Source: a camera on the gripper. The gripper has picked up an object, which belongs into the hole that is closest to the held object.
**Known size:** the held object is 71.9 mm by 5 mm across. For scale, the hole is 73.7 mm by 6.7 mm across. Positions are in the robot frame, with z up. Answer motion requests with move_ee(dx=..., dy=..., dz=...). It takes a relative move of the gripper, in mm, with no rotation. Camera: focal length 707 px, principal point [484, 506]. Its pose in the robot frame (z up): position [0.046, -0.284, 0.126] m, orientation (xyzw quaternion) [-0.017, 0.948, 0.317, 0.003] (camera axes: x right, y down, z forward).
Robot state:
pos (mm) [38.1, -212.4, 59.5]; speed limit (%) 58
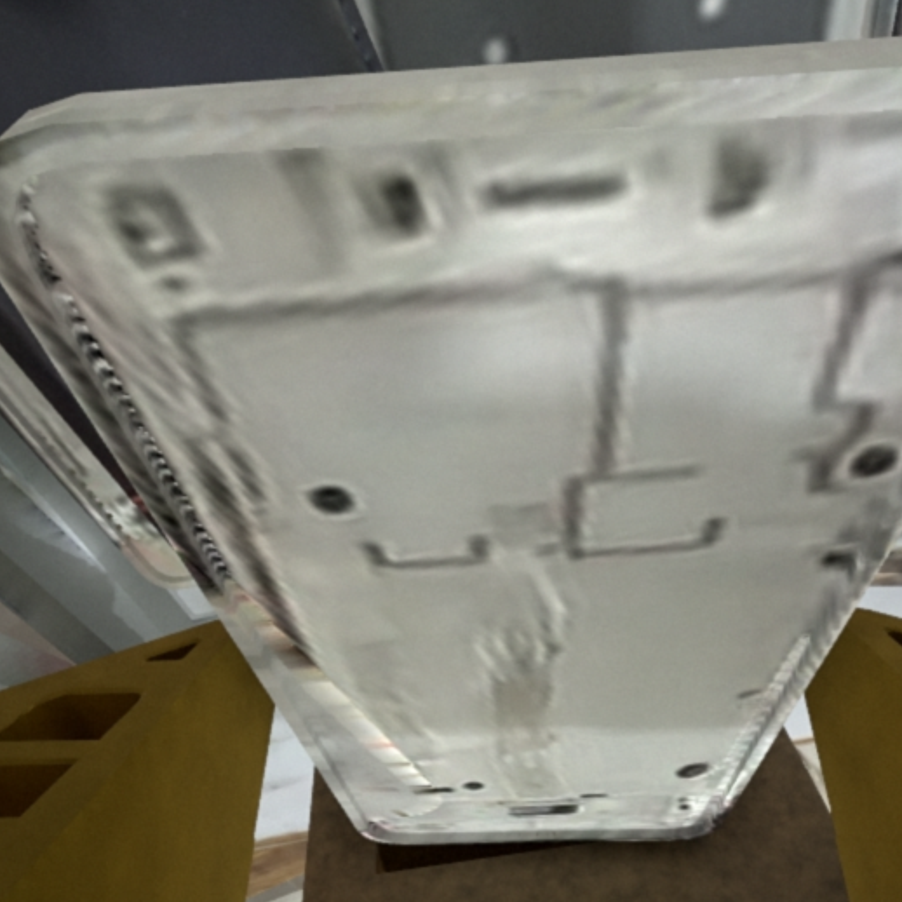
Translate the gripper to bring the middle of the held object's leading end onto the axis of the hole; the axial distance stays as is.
move_ee(dx=-2.5, dy=-0.3, dz=0.1)
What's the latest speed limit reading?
58%
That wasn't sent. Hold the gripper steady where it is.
move_ee(dx=0.0, dy=0.0, dz=0.0)
